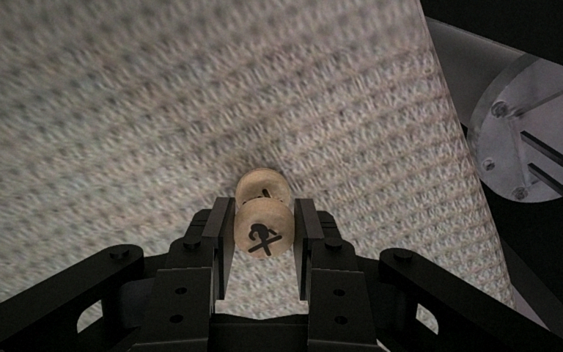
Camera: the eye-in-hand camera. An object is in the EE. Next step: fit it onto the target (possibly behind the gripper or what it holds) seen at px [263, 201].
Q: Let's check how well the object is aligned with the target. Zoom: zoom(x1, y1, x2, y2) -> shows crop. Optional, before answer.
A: zoom(210, 150, 330, 270)
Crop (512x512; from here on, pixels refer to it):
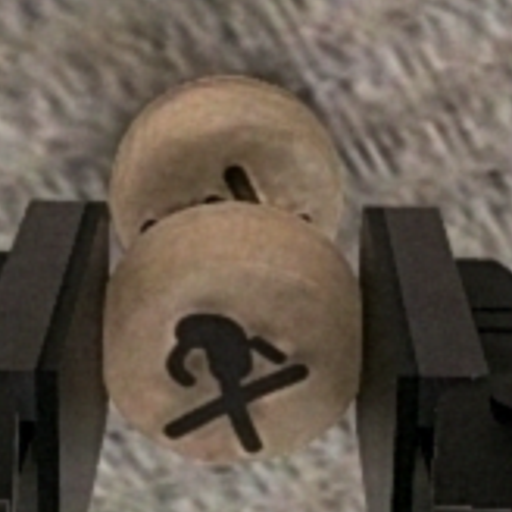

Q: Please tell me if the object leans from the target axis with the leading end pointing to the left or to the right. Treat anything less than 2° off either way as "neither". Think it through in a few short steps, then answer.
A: Leading end at (234, 297)
10 mm back along its center line: (232, 367)
If it were straight, that would be at (241, 362)
The difference has a component of 9.7 px to the left
At about 11.1 px/mm, that's 9.7 / 11.1 = 0.9 mm
Its back end leans asin(0.9 / 10) = 5° that way, so its leading end points to the right
Final answer: Right

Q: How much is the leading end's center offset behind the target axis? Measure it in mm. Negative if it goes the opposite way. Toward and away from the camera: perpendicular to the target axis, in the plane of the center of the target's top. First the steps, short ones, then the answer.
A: Leading end at (234, 297), target at (230, 219)
Gap along the axis ≈ 18.8 mm
Pushed straight on, it lands at (222, 191)
Its miss has a component of 28.2 px toward the viewer
Scale that way ≈ 8.04 px/mm
Offset = 28.2 / 8.04 = 3.5 mm
Final answer: -3.5

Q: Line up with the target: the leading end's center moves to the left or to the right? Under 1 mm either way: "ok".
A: ok
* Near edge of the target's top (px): (219, 121)
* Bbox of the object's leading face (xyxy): [108, 195, 359, 391]
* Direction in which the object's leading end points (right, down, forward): [-0.02, -0.54, 0.84]
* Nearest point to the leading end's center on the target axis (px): (242, 326)
